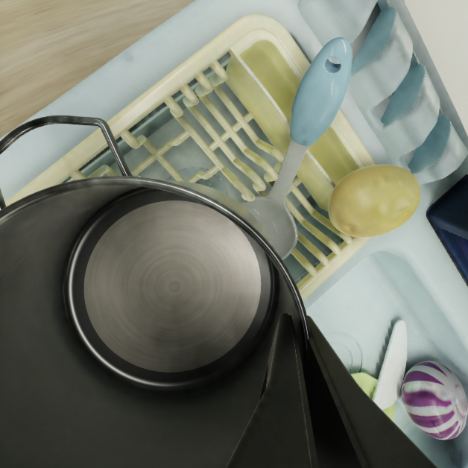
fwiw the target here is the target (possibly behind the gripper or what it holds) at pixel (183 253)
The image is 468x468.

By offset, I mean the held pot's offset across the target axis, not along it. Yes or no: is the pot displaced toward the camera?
No

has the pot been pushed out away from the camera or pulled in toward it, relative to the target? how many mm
pushed out away from the camera, 8.0 mm

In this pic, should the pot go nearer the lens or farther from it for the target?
Nearer

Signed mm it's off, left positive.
5.4 mm

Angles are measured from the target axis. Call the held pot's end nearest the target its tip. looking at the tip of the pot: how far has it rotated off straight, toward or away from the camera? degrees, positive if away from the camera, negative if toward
+11.4°

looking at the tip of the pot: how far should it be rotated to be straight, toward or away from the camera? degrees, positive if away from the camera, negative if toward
-11.4°

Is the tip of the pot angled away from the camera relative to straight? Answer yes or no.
yes

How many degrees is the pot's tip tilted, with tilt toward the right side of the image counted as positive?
11.5°

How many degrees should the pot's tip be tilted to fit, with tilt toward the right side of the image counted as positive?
-11.5°

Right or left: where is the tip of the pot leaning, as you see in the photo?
right
